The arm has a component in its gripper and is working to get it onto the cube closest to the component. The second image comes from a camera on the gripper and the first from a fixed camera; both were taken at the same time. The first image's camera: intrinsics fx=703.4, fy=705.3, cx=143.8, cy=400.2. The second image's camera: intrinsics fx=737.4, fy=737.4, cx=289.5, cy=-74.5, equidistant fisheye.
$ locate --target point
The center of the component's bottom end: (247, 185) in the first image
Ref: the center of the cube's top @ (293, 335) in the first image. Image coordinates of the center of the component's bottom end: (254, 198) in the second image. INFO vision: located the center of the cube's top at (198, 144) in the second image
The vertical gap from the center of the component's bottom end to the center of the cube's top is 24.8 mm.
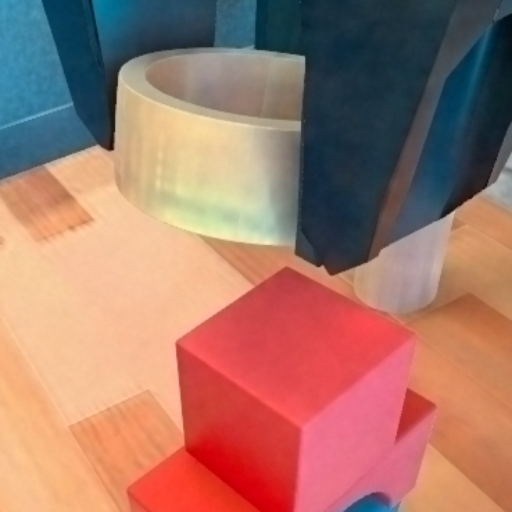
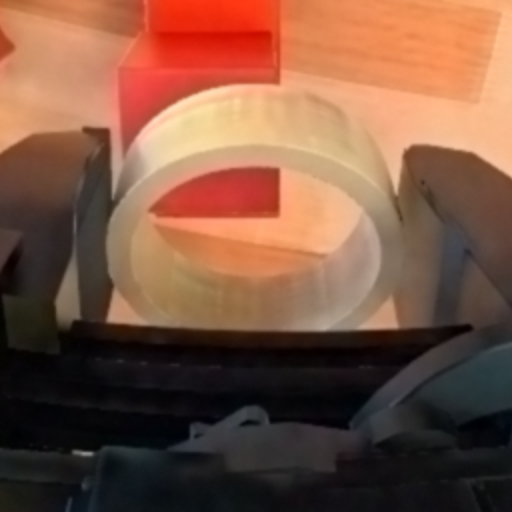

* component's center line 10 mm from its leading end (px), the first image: (258, 118)

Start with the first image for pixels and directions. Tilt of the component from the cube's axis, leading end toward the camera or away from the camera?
toward

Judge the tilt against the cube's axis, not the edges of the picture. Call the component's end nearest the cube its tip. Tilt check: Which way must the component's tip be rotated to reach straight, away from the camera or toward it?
The tip must be rotated 10° away from the camera.

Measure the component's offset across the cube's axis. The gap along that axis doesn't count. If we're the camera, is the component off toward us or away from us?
away from us

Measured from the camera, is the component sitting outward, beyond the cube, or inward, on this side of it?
Outward
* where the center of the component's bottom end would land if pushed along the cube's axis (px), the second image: (253, 142)
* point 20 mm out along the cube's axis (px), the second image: (191, 188)
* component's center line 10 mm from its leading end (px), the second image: (255, 242)
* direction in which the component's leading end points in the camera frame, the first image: [-0.07, 0.78, 0.62]
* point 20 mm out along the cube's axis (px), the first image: (297, 235)
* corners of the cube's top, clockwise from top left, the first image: (171, 340), (287, 262), (421, 331), (302, 428)

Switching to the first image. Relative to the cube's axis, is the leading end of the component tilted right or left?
left

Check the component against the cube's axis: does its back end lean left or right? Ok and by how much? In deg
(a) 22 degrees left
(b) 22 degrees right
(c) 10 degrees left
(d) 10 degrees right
d
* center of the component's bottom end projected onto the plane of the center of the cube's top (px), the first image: (249, 311)

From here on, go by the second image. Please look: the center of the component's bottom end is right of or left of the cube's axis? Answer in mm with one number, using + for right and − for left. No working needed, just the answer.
9.9
